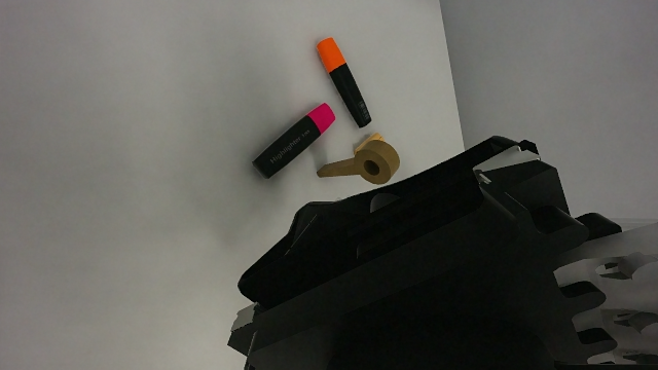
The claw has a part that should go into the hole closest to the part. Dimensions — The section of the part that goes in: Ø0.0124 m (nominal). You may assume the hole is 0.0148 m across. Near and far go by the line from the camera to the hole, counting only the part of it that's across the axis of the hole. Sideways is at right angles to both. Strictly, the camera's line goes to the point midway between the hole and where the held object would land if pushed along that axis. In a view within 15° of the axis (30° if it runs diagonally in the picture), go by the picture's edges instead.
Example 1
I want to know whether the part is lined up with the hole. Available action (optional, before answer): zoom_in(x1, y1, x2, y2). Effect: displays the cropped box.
zoom_in(300, 120, 410, 230)
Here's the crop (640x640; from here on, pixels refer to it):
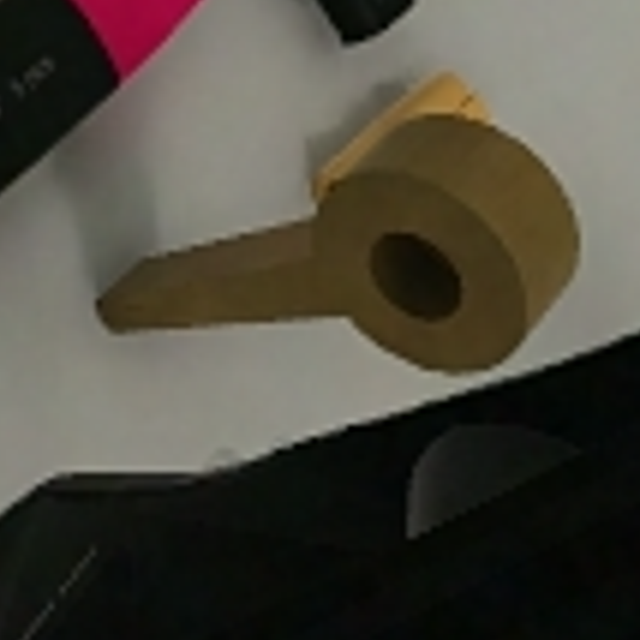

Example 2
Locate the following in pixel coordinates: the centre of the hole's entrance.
[414, 277]

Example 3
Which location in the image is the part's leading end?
[295, 438]

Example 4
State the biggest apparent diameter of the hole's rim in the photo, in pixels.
107 px

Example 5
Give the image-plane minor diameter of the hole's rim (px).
72 px

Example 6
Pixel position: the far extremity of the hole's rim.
[391, 304]

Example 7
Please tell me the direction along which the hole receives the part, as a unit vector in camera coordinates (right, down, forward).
[0.60, -0.60, 0.53]

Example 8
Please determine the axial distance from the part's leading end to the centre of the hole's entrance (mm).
34.5 mm

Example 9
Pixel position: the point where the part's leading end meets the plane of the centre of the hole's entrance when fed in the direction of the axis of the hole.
[433, 283]

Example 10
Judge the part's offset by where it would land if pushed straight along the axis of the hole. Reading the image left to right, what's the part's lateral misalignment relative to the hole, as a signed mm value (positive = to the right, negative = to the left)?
+2.4 mm

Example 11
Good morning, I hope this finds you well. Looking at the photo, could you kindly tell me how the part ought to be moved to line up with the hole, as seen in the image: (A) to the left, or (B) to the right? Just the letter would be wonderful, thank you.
A

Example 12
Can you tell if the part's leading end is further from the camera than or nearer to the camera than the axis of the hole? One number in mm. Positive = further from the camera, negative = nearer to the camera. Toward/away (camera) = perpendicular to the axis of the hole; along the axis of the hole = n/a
-1.6

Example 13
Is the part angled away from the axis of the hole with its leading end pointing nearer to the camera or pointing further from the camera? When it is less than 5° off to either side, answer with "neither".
Nearer
